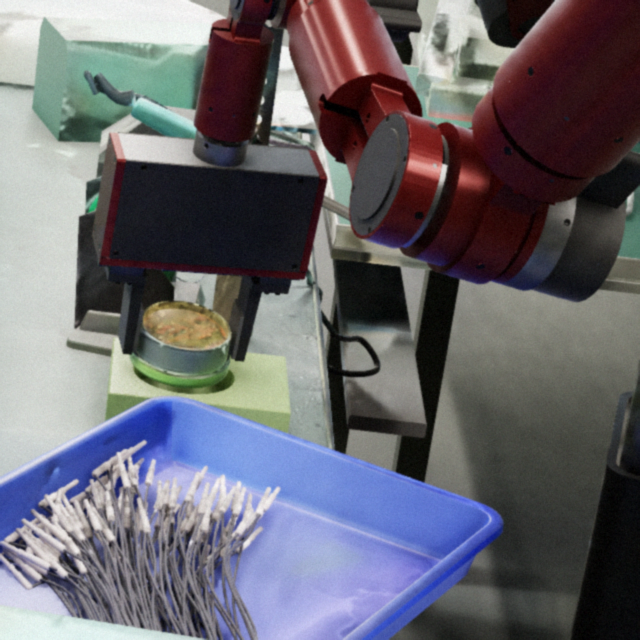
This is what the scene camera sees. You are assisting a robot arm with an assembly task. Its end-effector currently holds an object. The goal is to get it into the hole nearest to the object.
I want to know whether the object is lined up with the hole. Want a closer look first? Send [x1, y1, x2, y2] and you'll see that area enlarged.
[80, 240, 300, 460]
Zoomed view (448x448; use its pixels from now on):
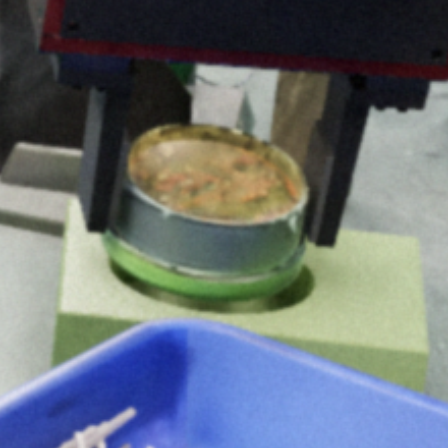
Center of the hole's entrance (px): (211, 271)
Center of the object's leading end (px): (200, 246)
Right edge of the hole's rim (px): (315, 284)
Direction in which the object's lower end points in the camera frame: [-0.20, 0.83, 0.51]
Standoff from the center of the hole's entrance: 7.2 mm
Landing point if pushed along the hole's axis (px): (198, 264)
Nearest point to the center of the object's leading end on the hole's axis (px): (214, 252)
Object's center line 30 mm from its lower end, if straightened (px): (210, 169)
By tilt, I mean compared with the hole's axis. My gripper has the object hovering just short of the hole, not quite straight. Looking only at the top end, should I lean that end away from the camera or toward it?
Away from the camera.
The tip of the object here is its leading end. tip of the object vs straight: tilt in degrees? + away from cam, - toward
+10°
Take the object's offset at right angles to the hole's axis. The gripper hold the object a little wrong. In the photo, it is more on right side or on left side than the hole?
Left side
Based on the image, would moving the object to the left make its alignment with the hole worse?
Yes
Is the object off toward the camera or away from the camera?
away from the camera
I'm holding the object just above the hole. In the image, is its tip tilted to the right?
No
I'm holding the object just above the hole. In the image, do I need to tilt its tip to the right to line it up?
Yes
